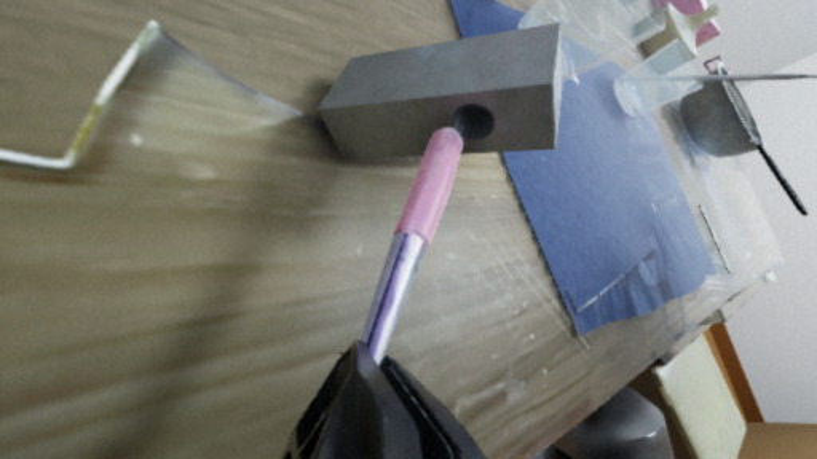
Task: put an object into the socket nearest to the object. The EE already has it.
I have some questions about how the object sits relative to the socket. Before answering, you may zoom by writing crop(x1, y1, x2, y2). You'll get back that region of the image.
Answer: crop(370, 50, 540, 220)
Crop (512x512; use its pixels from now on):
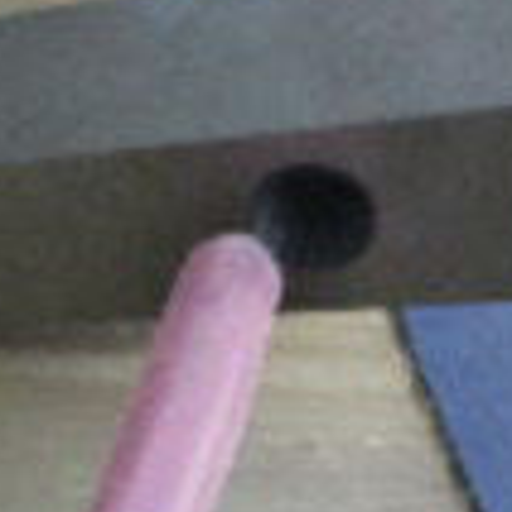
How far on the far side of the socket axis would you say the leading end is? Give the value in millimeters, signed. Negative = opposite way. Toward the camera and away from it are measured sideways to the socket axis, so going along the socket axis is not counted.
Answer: 3
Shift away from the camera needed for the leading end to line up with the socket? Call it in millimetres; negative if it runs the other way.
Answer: -3
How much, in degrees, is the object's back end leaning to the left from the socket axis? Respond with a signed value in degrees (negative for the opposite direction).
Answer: 1
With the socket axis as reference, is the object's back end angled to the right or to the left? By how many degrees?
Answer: Left, 1°
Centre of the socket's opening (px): (311, 219)
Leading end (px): (241, 254)
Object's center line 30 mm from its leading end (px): (164, 460)
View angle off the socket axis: 38°
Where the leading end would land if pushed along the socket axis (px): (251, 222)
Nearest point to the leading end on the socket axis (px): (301, 251)
